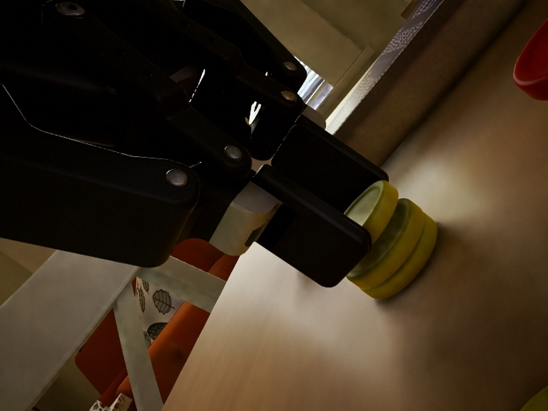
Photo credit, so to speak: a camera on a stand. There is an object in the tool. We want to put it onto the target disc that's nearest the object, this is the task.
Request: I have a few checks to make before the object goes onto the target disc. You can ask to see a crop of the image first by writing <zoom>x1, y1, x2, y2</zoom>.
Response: <zoom>320, 150, 470, 300</zoom>
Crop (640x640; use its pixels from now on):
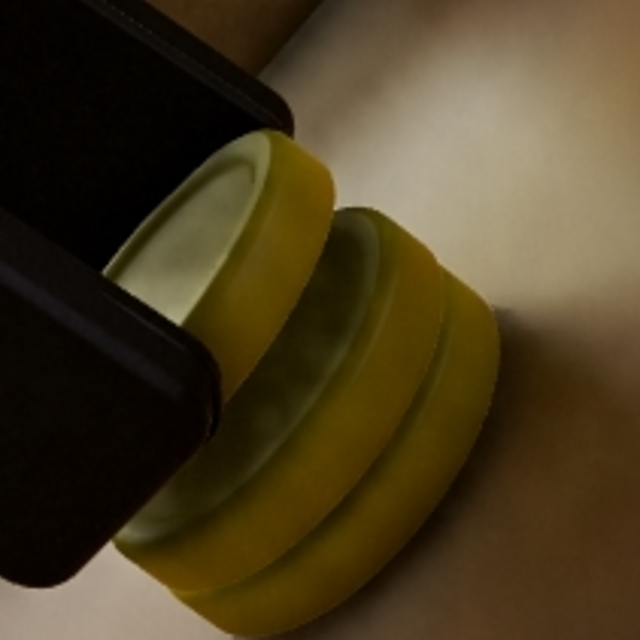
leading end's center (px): [196, 341]
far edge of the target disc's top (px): [179, 331]
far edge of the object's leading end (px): [155, 310]
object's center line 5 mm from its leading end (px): [143, 301]
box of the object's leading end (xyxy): [65, 168, 342, 518]
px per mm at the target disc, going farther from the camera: 4.8
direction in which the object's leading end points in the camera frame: [0.81, 0.59, 0.06]
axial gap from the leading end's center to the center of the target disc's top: 3.7 mm
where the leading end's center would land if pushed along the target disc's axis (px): [235, 370]
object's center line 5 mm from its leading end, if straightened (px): [144, 302]
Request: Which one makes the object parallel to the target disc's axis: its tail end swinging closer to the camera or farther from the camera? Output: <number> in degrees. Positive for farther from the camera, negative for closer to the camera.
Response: -4
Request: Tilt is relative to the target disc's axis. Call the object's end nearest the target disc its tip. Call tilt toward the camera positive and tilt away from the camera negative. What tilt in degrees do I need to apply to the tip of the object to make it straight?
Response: -4°
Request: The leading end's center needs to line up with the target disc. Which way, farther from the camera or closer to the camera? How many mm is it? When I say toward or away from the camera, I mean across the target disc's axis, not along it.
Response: 0.3 mm closer
